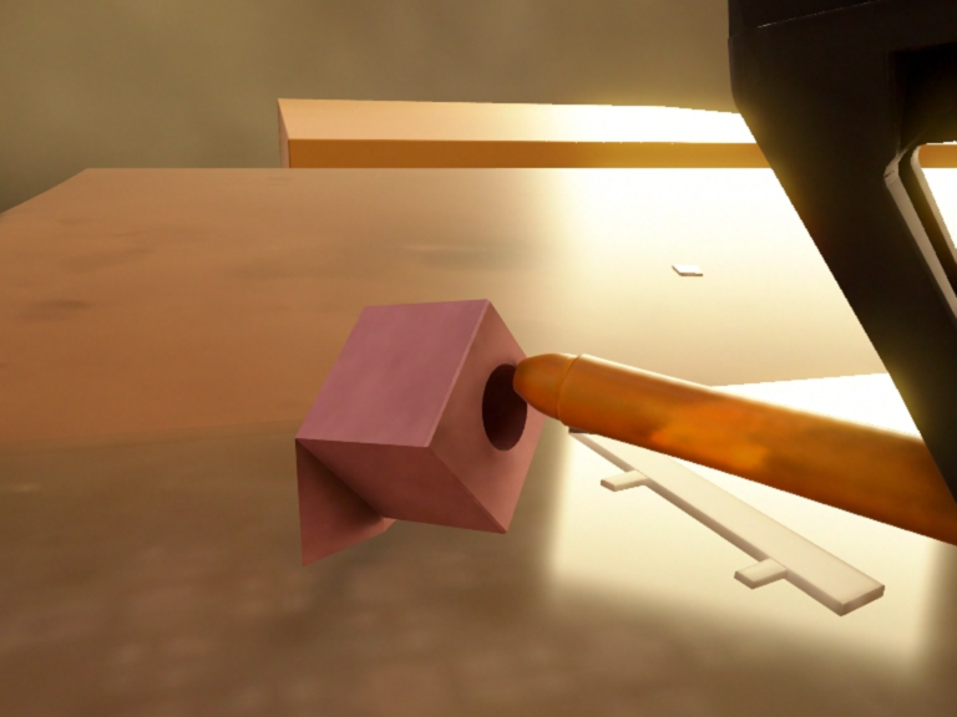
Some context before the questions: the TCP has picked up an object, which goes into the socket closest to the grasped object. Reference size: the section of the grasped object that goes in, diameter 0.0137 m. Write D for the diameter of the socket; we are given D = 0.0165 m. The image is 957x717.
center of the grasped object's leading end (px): [520, 375]
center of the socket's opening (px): [505, 407]
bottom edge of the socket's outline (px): [505, 451]
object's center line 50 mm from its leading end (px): [792, 449]
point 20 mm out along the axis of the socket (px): [603, 410]
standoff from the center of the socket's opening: 2 mm
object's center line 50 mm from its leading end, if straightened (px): [797, 376]
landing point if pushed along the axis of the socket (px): [513, 375]
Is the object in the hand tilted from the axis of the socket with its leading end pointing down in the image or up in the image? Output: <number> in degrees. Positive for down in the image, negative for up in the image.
-14
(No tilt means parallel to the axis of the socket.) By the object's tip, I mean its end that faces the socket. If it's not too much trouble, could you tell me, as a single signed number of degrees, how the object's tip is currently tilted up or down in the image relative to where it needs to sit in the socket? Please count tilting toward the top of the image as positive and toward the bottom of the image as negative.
+14°
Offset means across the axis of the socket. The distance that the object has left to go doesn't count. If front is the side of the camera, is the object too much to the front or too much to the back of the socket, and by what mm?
Too much to the back, 3 mm.
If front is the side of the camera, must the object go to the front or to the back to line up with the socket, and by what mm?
To the front, 3 mm.
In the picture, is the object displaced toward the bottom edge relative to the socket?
No
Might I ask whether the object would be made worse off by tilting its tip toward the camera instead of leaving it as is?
Yes
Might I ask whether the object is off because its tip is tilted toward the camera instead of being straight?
Yes
